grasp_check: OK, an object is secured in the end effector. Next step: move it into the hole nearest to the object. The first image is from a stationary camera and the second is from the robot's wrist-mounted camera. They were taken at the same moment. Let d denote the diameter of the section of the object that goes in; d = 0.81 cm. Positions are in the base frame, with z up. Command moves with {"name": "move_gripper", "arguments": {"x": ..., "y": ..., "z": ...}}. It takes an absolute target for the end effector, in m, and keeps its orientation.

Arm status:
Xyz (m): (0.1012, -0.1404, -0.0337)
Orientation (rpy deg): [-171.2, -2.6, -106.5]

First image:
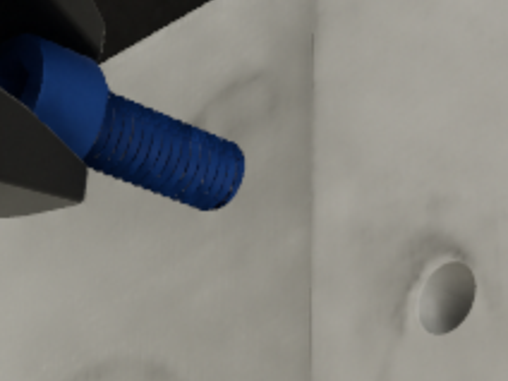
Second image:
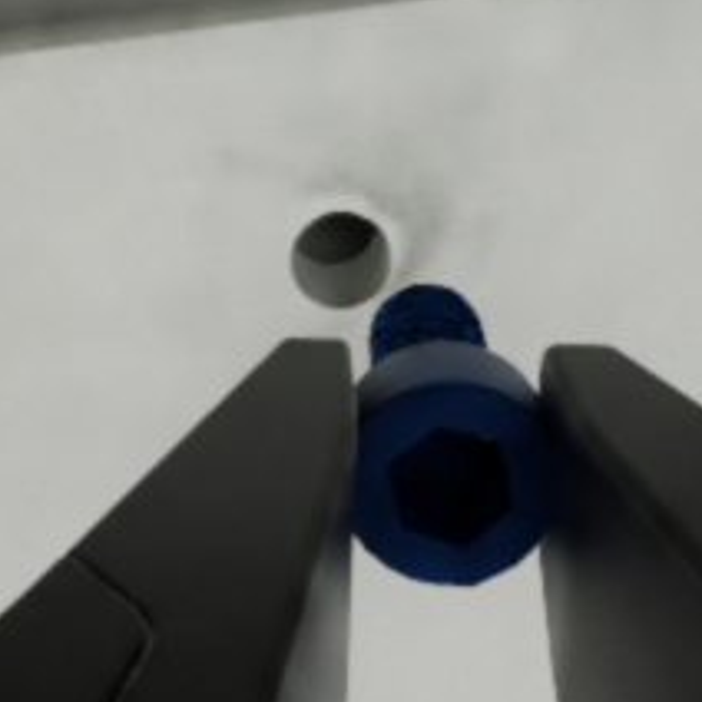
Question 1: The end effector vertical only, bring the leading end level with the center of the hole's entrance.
{"name": "move_gripper", "arguments": {"x": 0.1012, "y": -0.1404, "z": -0.0669}}
